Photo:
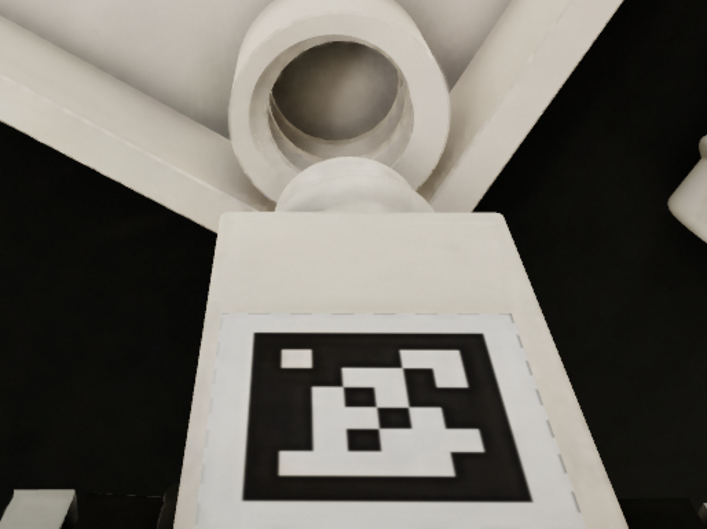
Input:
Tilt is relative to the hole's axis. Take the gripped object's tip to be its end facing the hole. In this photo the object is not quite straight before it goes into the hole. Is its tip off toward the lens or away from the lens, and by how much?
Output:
Toward the lens, 4°
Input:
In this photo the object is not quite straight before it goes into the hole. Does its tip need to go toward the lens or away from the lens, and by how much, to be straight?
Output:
Away from the lens, 4°
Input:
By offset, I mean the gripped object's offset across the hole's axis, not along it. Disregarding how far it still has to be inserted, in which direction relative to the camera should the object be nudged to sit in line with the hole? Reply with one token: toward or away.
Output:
toward
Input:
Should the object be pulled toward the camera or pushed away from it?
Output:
pulled
